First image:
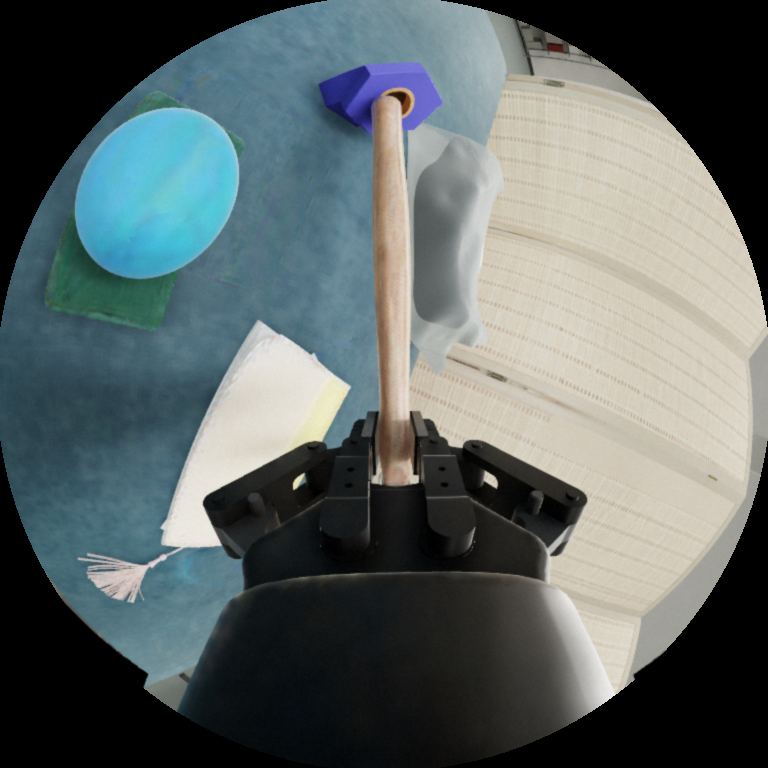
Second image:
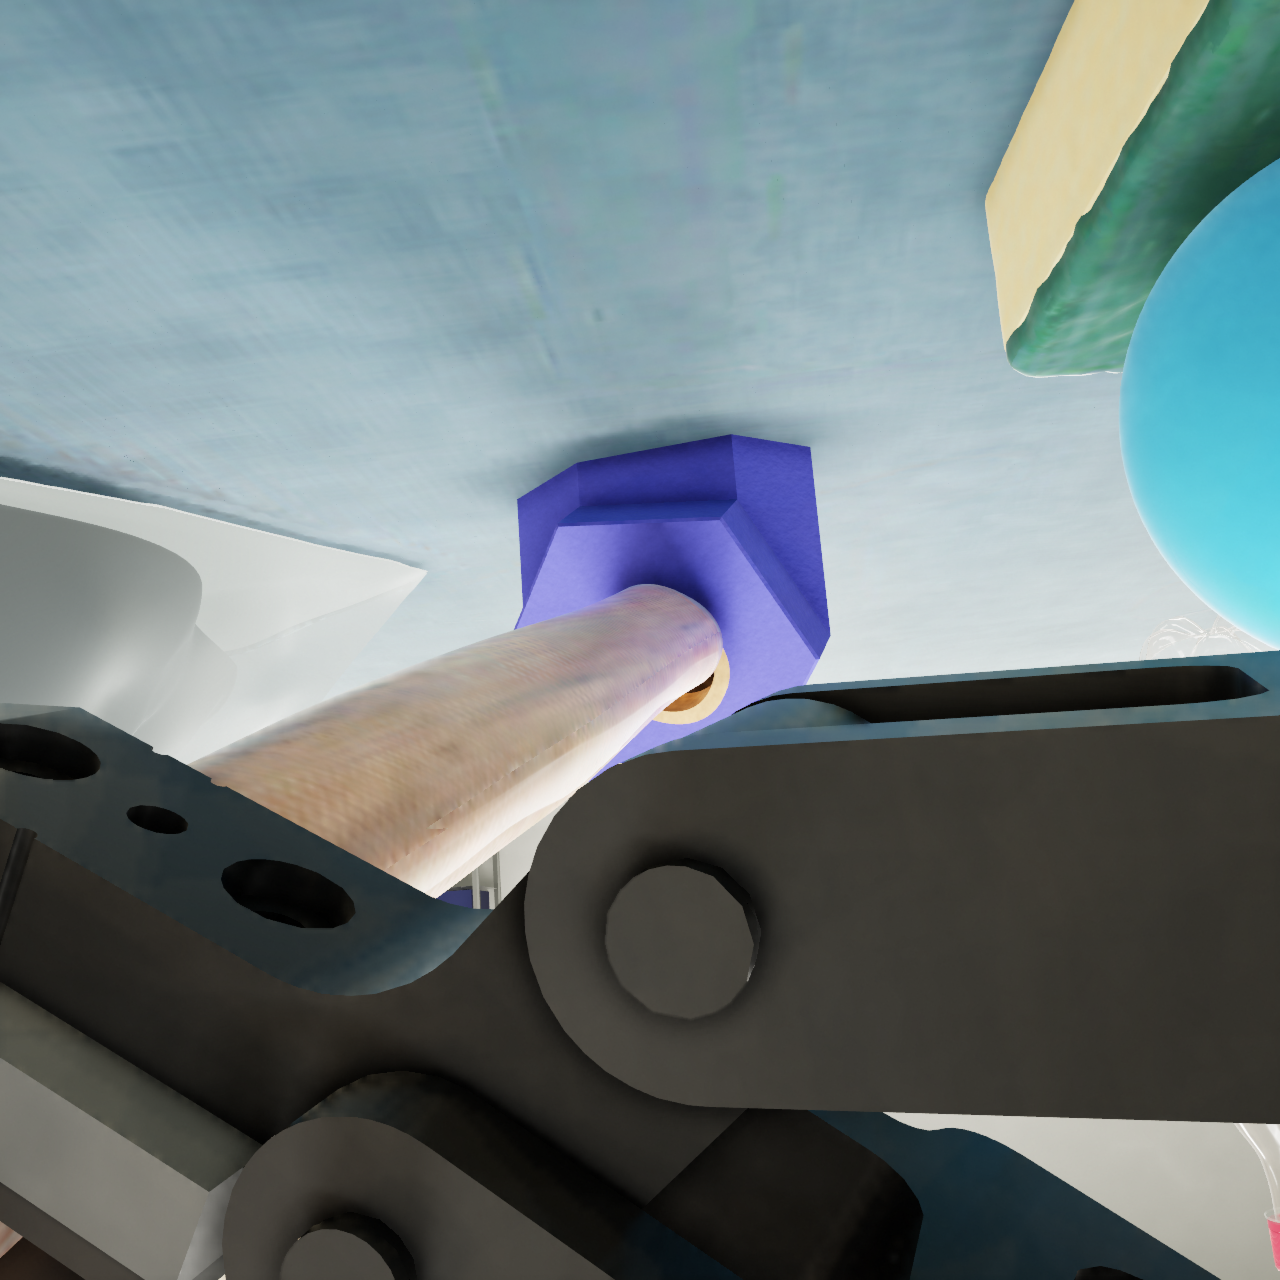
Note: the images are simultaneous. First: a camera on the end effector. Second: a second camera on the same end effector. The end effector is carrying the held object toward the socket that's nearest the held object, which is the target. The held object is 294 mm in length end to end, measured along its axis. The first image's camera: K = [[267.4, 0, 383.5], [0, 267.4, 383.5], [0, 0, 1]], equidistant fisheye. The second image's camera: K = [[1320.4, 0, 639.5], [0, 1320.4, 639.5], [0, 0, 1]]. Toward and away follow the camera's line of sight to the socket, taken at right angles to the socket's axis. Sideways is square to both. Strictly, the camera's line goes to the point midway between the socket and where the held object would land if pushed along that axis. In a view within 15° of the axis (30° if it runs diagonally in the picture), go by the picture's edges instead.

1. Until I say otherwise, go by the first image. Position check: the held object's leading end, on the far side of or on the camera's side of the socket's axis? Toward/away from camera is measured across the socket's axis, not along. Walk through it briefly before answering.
The first image: leading end at [386, 107], socket at [395, 104]
The second image: leading end at [664, 635], socket at [653, 660]
Let g be the gap along the axis, d the offset away from the first image's camera, and s the offset to the right in the first image
s ≈ -7.2 mm
In the first image it looks -0.9 mm out along the axis: 0.65 g + 0.76 d + 0.02 s = -0.9
In the second image it looks -1.6 mm across the axis (right is positive): -0.82 d + 0.57 s = -1.6
Solving: g = 2.4 mm, d = -3.1 mm
Answer: Camera's side
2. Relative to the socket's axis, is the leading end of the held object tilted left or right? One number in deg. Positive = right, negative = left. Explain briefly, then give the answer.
Leading end at [386, 107]
50 mm back along its center line: [388, 150]
If it were straight, that would be at [407, 148]
The difference has a component of 17.9 px left
At about 1.53 px/mm, that's 17.9 / 1.53 = 11.7 mm
Its rear end leans asin(11.7 / 50) = 14° that way, so its leading end points right
Answer: 14
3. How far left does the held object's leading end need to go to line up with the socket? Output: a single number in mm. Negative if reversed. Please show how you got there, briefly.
Leading end at [386, 107], socket at [395, 104]
Gap along the axis ≈ 2.3 mm
Pushed straight in, it lands at [385, 105]
Its miss has a component of 9.7 px left
Scale that way ≈ 1.34 px/mm
Offset = 9.7 / 1.34 = 7.2 mm
Answer: -7.2
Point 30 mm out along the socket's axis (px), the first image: [408, 127]
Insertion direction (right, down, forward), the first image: [-0.26, -0.96, -0.12]
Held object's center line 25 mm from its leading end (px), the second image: [640, 649]
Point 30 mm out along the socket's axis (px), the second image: [613, 711]
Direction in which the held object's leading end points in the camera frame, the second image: [0.21, -0.11, 0.97]
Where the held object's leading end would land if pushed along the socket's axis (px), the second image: [666, 632]
